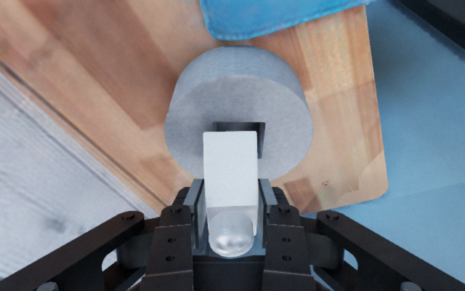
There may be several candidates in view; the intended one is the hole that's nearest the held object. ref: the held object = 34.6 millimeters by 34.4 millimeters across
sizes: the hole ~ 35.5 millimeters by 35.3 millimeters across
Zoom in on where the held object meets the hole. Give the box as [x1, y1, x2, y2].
[140, 61, 370, 291]
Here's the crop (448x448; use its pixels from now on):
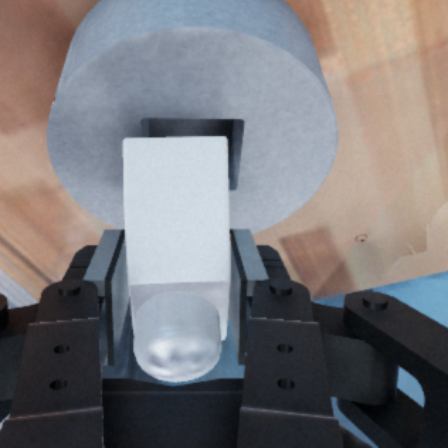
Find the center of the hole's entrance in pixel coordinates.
(191, 156)
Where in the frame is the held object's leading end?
(176, 175)
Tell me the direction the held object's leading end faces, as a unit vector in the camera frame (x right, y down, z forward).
[0.00, -0.63, 0.78]
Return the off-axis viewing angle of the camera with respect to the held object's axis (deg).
40°
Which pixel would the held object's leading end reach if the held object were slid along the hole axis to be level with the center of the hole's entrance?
(177, 157)
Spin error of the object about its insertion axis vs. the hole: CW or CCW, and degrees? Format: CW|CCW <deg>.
CCW 2
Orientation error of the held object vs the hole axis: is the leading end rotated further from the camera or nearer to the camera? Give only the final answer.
Further
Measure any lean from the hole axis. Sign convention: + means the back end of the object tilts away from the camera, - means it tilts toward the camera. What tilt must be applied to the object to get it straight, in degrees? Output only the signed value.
+5
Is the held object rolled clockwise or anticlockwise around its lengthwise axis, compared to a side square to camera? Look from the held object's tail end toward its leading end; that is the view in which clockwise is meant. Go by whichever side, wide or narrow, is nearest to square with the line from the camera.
Anticlockwise
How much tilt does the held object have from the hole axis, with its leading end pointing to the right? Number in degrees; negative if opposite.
-1
